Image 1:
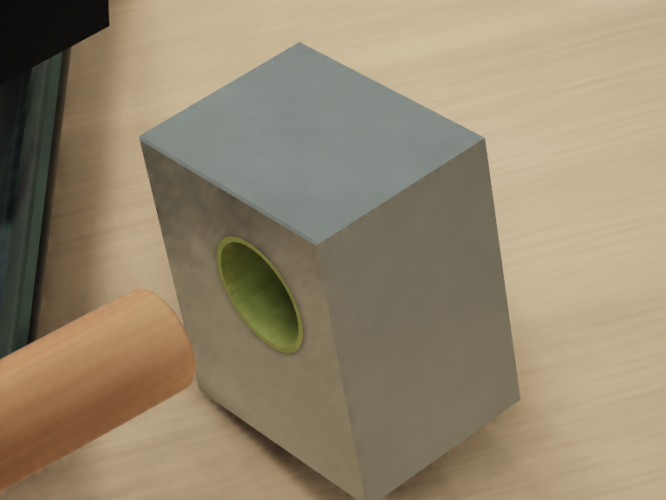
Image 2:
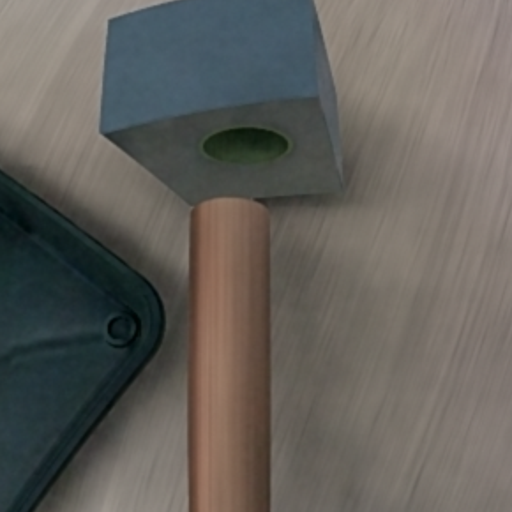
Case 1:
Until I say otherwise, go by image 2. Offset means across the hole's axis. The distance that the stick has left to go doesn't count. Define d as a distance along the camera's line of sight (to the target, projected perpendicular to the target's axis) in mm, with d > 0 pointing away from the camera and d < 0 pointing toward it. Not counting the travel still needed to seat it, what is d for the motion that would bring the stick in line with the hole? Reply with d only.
-1.7
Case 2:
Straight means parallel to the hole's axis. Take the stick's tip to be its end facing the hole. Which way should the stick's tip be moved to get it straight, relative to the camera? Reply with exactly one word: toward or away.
toward
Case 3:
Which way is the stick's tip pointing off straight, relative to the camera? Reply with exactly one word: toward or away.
away
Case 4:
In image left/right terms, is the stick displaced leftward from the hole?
Yes
